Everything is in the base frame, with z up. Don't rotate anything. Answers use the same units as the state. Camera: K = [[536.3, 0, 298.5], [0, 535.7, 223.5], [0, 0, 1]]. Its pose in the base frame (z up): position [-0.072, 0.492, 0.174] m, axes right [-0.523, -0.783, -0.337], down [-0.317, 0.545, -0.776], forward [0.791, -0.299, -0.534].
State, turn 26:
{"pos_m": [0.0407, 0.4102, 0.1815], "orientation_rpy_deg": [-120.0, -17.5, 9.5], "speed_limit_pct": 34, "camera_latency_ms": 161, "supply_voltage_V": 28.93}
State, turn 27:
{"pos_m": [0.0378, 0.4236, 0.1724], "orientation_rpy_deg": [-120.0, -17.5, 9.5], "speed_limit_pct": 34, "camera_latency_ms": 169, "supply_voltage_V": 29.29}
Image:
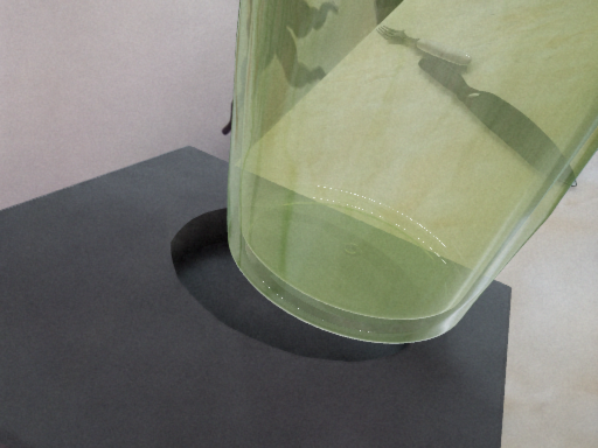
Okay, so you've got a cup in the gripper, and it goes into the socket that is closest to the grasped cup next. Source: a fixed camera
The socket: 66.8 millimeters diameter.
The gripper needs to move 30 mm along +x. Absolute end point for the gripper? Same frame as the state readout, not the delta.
[0.0678, 0.4236, 0.1724]
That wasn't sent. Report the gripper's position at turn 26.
[0.0407, 0.4102, 0.1815]
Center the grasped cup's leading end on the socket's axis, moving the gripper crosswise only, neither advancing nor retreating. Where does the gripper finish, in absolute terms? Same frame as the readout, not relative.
[0.0435, 0.4297, 0.1782]
